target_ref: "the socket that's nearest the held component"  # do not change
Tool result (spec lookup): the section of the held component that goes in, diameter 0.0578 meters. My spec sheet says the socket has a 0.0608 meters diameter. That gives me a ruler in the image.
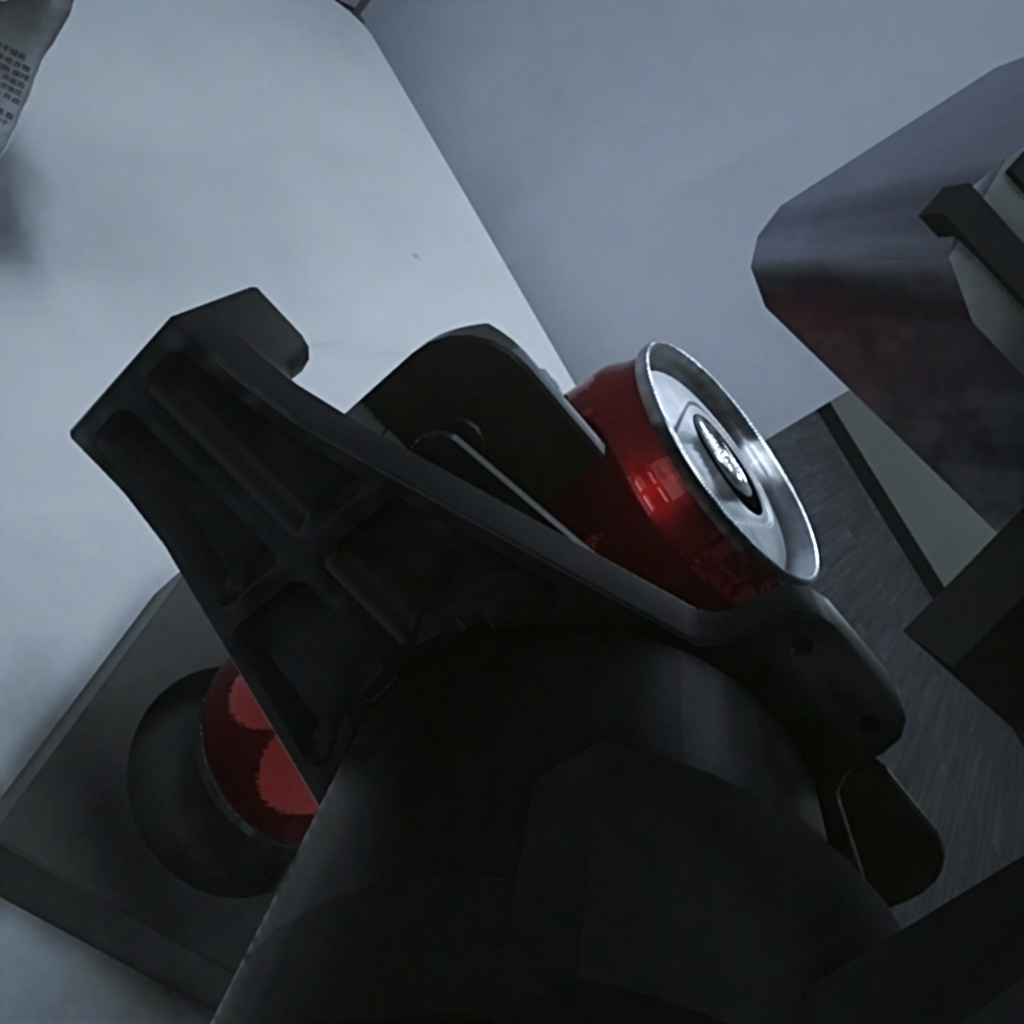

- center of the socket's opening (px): (242, 774)
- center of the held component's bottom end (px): (282, 750)
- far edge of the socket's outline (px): (323, 727)
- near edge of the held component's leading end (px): (206, 793)
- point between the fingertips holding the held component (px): (615, 514)
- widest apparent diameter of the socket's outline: 233 px
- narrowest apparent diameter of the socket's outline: 209 px
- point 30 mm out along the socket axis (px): (305, 738)
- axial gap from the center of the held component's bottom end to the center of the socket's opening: 5.0 mm
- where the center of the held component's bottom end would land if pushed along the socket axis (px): (272, 756)
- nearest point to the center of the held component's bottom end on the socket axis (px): (252, 768)

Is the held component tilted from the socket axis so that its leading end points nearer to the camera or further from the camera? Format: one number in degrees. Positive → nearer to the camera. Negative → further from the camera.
4

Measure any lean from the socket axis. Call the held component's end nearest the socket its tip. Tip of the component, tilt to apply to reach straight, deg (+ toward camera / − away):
-4°

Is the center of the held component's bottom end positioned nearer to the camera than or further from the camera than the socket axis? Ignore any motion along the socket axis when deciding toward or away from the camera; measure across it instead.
further

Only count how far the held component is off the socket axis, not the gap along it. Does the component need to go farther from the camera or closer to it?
Closer to the camera, by 10.8 mm.

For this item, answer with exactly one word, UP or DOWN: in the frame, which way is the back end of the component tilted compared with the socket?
UP
